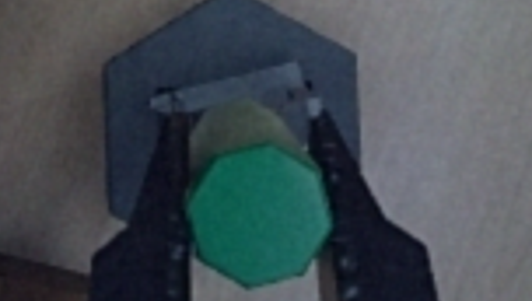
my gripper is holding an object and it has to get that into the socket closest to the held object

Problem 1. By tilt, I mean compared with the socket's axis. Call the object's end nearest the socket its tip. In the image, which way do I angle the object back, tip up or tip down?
Tip down
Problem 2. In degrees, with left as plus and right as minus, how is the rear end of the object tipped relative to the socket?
+7°
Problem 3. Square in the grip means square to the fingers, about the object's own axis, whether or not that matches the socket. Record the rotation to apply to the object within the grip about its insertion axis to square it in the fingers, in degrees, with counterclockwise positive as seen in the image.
-13°
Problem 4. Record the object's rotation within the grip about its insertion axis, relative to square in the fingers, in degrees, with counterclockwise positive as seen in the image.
+13°
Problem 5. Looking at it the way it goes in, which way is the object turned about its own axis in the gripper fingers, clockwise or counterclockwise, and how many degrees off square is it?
13° counterclockwise
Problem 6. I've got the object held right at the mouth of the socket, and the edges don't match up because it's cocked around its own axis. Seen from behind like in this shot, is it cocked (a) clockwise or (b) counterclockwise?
b
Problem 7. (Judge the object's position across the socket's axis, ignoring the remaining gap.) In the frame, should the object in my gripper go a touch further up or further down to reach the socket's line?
down
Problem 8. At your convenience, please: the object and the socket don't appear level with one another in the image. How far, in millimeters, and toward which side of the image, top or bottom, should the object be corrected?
Toward the bottom, 3.2 mm
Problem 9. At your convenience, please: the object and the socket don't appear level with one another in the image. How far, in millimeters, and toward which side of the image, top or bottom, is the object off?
Toward the top, 3.2 mm
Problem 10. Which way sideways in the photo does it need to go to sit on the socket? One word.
right
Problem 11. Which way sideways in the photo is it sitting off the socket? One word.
left
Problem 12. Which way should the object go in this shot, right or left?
It should go right.
